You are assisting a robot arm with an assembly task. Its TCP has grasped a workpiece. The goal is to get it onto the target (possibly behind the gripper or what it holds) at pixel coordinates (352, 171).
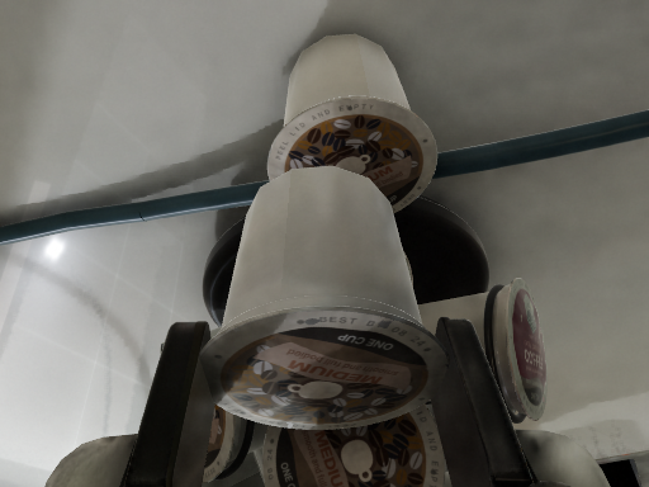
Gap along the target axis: 2.44 cm
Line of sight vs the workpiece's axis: 46 deg
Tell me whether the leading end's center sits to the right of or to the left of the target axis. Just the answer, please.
Left
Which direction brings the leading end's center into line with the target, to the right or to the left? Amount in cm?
1.01 cm right
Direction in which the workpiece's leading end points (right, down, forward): [-0.02, -0.75, 0.66]
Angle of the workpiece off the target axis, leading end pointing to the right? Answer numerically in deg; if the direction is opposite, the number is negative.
+1
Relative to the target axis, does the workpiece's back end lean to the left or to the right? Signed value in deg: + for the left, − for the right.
+1
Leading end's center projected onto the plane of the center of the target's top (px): [316, 155]
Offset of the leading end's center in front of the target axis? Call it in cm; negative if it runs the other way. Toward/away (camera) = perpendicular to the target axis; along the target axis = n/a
+0.77
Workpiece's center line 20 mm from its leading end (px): [321, 281]
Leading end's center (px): [319, 219]
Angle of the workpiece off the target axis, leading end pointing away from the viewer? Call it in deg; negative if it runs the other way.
+3
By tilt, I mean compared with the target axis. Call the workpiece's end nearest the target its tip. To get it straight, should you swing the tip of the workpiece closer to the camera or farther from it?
closer
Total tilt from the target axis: 3 deg
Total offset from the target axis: 1.27 cm
